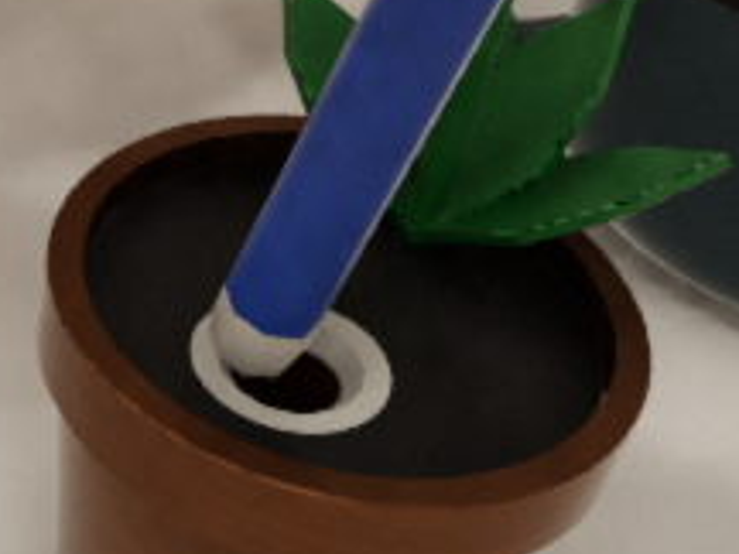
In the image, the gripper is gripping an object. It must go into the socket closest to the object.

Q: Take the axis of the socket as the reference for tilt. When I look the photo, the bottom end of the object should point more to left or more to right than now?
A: right
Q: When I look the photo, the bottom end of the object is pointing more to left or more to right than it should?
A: left
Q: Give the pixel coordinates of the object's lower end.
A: (249, 348)
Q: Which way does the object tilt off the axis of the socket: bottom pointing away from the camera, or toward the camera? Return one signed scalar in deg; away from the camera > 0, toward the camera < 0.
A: +0.9
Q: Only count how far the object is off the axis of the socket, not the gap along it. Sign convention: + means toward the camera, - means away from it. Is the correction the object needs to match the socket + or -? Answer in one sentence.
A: The correction is -.
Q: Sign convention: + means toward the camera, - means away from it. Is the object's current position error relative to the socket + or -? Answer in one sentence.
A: The error is +.
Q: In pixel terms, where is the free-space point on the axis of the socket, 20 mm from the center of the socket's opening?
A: (331, 217)
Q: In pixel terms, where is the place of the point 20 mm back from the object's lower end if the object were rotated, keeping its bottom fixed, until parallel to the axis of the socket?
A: (287, 199)
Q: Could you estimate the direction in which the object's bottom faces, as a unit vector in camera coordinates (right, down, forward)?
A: [-0.25, 0.68, 0.69]
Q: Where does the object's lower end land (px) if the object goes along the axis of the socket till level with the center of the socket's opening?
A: (243, 369)
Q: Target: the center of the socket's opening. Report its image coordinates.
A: (290, 362)
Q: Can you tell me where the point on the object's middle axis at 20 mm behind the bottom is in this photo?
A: (321, 212)
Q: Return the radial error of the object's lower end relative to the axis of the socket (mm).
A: 5.6 mm
